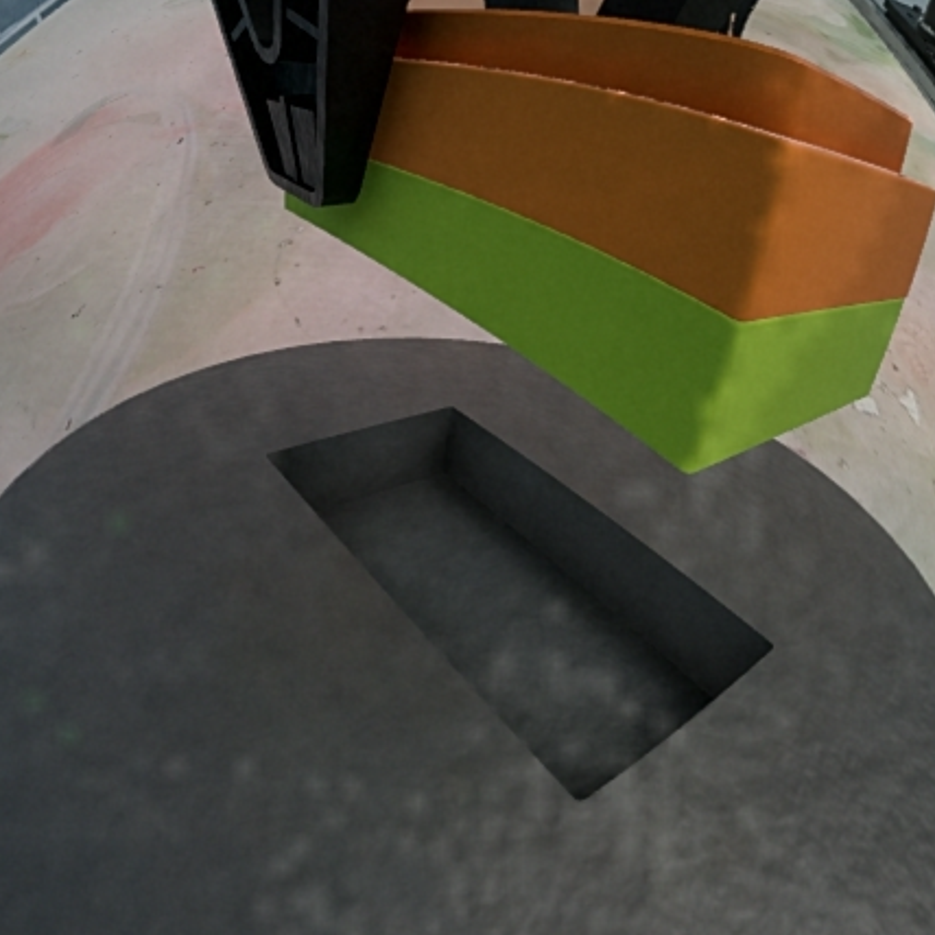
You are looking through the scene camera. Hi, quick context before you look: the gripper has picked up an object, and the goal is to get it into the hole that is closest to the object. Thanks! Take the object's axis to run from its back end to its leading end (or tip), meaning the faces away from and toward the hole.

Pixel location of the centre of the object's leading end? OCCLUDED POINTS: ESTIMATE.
(540, 269)
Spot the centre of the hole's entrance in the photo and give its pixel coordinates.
(498, 541)
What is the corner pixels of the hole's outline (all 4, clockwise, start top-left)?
(264, 454), (452, 406), (775, 646), (579, 804)
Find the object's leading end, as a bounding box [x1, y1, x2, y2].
[282, 192, 870, 477]
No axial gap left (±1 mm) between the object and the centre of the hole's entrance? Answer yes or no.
No
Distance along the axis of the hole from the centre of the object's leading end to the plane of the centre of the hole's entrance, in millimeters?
36.3 mm
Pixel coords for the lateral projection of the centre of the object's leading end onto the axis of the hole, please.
(544, 266)
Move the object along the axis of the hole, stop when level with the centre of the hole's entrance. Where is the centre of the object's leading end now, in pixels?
(494, 548)
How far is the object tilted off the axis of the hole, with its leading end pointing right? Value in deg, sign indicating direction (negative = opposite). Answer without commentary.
-1
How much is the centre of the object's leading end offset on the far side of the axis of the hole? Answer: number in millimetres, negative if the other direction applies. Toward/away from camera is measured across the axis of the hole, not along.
-1.8
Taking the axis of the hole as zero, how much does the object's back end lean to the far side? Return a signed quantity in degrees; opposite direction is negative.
-4
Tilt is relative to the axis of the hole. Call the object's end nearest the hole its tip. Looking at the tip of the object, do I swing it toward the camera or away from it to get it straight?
Toward
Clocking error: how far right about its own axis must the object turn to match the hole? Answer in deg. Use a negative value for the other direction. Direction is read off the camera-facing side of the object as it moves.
2
